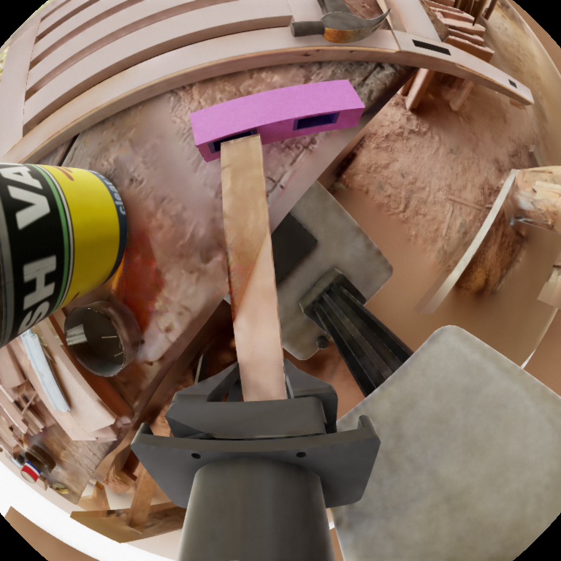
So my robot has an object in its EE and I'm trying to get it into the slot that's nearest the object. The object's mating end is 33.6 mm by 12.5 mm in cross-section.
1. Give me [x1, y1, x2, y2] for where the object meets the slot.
[160, 90, 330, 260]
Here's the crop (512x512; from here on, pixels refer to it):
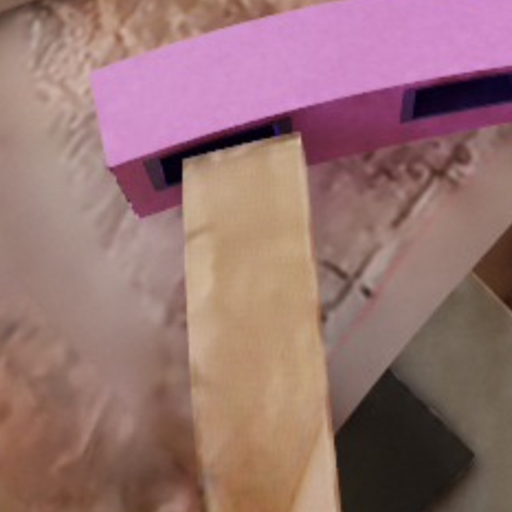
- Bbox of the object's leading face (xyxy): [187, 130, 304, 176]
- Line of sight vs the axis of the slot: 54°
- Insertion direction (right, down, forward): [-0.29, -0.96, 0.04]
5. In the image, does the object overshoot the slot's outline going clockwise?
No.
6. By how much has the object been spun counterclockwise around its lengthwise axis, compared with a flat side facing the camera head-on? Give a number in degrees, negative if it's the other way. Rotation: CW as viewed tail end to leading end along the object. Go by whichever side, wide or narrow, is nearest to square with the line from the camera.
12
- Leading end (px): (244, 154)
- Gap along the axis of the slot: 3 mm
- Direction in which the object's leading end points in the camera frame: [-0.11, -0.99, 0.05]
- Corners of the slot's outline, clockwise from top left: (154, 160), (277, 122), (282, 150), (166, 185)
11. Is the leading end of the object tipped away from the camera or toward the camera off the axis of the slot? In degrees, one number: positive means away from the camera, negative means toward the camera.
1
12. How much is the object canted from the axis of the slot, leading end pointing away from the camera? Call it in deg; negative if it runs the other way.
1
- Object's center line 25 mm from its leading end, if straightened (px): (266, 224)
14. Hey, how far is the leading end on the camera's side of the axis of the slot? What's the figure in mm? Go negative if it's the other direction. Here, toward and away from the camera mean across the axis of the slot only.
1
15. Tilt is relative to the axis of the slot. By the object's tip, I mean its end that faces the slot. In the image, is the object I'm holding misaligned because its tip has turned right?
Yes
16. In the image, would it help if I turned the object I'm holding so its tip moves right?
No
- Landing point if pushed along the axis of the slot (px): (241, 145)
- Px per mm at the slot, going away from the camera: 1.9
